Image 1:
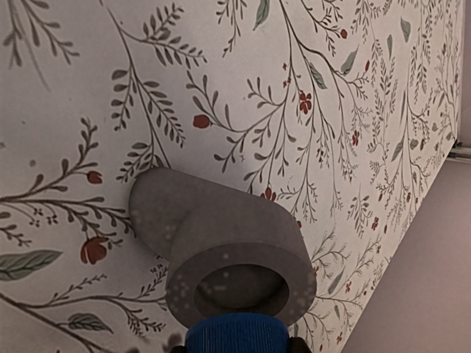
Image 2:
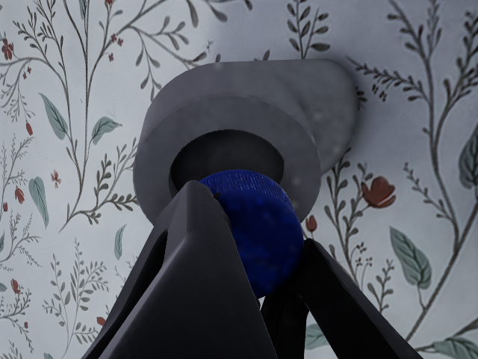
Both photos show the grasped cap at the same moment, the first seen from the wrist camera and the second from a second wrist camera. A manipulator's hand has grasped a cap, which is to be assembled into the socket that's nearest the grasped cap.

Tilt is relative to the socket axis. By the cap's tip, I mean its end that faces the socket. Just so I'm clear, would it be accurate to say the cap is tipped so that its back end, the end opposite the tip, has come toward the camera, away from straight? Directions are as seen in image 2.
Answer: Yes
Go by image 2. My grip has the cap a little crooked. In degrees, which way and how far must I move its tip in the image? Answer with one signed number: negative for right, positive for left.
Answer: -6°
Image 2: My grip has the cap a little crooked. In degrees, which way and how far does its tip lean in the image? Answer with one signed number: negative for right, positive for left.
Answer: 6°
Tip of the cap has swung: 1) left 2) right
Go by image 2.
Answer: 1
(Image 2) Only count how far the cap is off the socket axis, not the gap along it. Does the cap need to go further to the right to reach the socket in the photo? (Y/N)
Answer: N
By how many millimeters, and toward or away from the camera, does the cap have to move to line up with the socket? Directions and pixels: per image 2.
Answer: 3.1 mm toward the camera.
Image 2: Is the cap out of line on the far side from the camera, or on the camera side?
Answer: On the far side from the camera, 3.1 mm.
